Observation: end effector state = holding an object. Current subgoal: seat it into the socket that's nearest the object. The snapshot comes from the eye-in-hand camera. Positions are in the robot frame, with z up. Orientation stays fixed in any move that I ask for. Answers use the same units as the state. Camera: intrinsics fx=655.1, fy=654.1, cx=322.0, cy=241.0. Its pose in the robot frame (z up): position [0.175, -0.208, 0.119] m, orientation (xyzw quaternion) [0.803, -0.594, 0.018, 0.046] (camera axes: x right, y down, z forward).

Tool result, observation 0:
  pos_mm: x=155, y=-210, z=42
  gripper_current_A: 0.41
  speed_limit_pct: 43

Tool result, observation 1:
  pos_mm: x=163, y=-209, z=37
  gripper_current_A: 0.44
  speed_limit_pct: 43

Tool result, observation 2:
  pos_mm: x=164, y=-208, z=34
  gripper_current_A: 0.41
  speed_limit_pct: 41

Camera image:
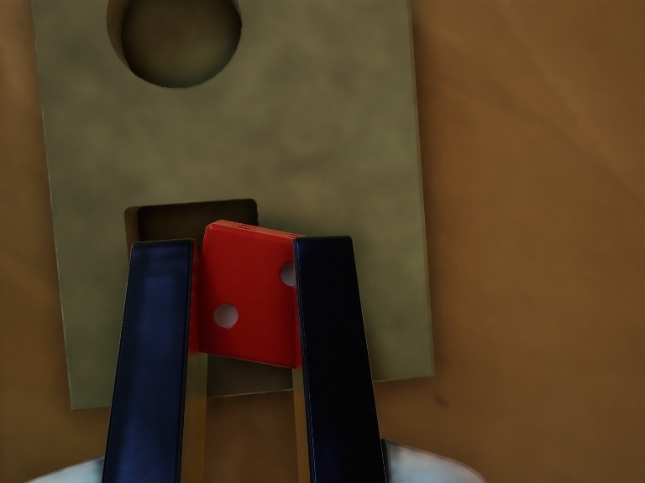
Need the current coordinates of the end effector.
x=164, y=-208, z=34
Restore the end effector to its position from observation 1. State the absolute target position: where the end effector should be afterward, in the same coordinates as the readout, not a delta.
x=163, y=-209, z=37
